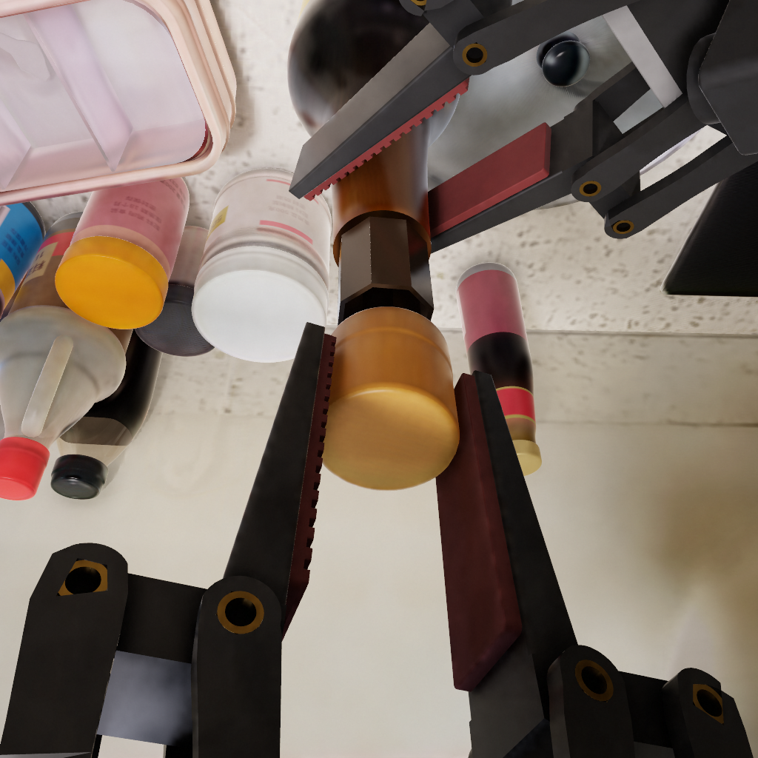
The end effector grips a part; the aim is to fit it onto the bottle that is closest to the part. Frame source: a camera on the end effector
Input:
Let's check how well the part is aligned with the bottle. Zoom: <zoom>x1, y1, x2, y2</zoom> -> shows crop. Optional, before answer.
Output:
<zoom>260, 130, 590, 460</zoom>
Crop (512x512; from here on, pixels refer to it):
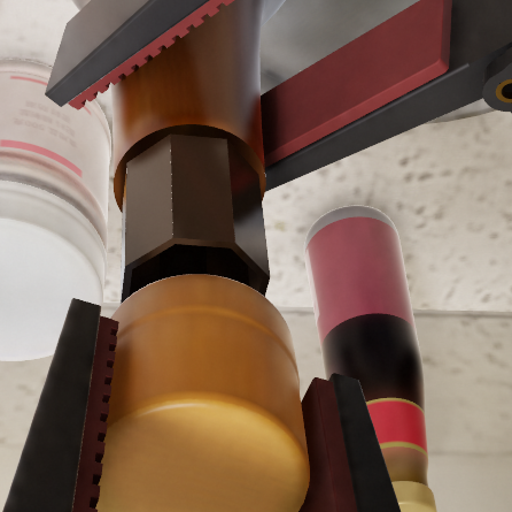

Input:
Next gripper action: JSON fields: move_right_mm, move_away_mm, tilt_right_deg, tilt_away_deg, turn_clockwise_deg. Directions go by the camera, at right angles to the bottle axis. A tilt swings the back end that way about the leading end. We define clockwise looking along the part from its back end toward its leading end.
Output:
{"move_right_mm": -0.3, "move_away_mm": 2.0, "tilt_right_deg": 2, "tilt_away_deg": 13, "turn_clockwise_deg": 0}

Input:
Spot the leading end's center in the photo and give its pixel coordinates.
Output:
[197, 354]

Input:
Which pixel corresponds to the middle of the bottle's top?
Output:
[193, 294]

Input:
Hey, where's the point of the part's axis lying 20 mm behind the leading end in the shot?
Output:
[195, 432]

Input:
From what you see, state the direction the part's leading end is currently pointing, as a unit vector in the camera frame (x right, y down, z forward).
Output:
[0.02, -0.63, 0.78]

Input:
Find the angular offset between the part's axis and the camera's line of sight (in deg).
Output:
37.1

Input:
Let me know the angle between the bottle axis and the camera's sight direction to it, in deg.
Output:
46.1

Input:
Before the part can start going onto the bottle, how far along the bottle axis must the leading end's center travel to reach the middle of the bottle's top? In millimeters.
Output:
16.2 mm

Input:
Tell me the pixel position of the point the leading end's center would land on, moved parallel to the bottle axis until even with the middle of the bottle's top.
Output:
[194, 286]

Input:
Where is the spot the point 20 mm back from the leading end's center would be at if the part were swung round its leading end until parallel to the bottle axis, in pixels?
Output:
[200, 450]

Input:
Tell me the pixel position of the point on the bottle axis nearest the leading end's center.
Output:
[195, 362]
